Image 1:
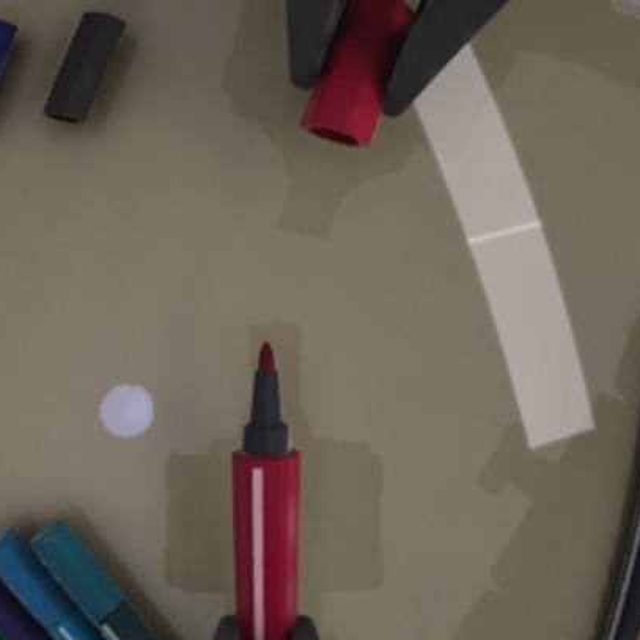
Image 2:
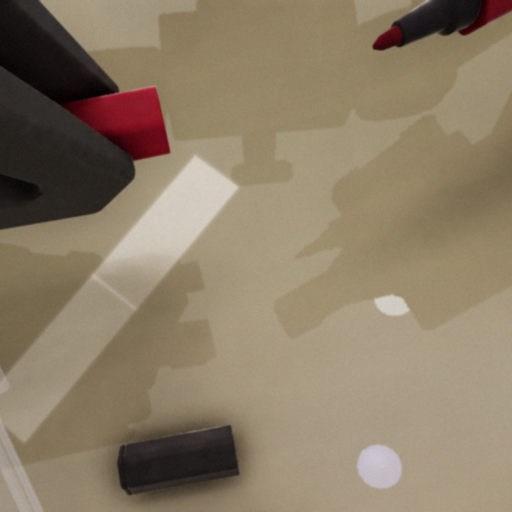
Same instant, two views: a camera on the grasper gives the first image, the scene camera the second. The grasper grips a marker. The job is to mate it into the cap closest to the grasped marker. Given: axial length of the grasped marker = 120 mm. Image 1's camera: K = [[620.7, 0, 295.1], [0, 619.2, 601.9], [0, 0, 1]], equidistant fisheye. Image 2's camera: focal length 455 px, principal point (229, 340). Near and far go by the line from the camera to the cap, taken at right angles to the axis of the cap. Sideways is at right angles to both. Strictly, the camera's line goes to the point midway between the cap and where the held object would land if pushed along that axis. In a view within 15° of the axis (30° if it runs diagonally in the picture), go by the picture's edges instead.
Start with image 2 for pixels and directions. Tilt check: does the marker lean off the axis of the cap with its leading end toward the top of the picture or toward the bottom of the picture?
Down

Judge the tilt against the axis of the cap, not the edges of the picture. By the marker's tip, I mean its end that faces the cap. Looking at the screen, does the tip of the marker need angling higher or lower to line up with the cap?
Higher

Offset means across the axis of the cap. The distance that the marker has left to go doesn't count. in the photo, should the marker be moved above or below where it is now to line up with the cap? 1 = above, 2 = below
2

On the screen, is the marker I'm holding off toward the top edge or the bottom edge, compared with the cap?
top

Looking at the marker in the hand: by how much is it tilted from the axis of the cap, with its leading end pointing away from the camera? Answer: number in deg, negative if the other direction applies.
-9

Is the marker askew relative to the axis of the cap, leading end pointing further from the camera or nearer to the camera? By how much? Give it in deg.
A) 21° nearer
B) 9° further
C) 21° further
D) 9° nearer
D

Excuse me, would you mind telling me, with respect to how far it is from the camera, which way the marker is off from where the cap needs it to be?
Too near the camera

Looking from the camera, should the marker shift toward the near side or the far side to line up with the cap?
Far side
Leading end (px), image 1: (266, 341)
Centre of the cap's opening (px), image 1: (334, 136)
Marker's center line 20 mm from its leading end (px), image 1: (266, 466)
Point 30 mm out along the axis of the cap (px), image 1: (276, 306)
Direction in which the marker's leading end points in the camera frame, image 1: [0.02, -0.88, -0.48]
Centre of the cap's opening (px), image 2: (163, 119)
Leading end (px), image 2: (372, 47)
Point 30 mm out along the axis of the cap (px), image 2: (331, 86)
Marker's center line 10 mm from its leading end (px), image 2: (425, 20)
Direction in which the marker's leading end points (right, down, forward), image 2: [-0.87, 0.49, -0.07]
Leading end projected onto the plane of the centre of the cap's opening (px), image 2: (157, 90)
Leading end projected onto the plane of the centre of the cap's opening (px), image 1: (338, 126)

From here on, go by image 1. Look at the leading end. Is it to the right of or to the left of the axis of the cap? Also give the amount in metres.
0.000 m
